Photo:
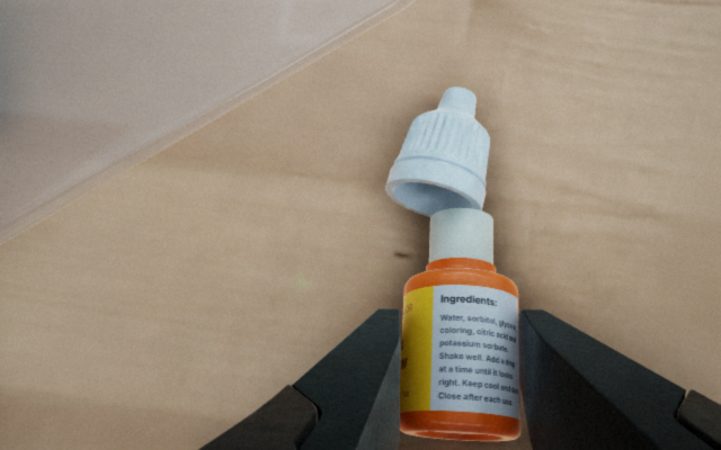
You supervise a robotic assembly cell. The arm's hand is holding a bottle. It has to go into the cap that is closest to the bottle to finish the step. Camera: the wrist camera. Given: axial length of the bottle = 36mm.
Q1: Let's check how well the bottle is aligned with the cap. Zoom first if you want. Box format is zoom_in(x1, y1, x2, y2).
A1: zoom_in(300, 130, 610, 440)
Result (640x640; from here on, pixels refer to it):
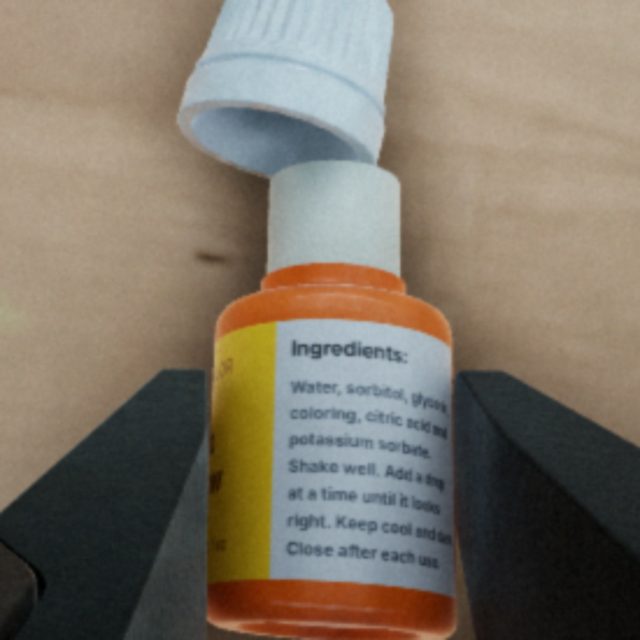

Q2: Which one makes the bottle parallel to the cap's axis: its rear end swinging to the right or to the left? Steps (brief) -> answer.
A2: Leading end at [334, 185]
30 mm back along its center line: [329, 550]
If it were straight, that would be at [246, 538]
The difference has a component of 82.1 px to the right
At about 13.19 px/mm, that's 82.1 / 13.19 = 6.2 mm
Its rear end leans asin(6.2 / 30) = 12° that way, so its leading end points to the left
Answer: Left

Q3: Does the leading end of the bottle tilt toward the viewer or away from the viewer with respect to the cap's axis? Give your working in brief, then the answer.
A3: If it were straight, the bottle would be seen about 70° from end-on
It's seen about 68° from end-on
Its rear end leans 70 - 68 = 2° toward the viewer, so its leading end points away from the viewer
Answer: Away

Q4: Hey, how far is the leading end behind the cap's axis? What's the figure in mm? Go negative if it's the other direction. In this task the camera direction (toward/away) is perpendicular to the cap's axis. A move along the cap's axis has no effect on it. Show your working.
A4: Leading end at [334, 185], cap at [274, 145]
Gap along the axis ≈ 1.7 mm
Pushed straight in, it lands at [338, 166]
Its miss has a component of 5.2 px away from the viewer
Scale that way ≈ 4.21 px/mm
Offset = 5.2 / 4.21 = 1.2 mm
Answer: 1.2

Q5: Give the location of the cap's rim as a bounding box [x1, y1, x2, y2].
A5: [191, 107, 359, 180]

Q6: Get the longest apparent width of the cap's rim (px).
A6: 173

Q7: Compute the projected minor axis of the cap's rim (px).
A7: 61

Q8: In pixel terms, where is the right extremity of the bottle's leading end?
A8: [398, 188]

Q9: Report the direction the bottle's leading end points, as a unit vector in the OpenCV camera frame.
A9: [0.07, -0.93, 0.36]

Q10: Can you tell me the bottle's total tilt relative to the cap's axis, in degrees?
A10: 12
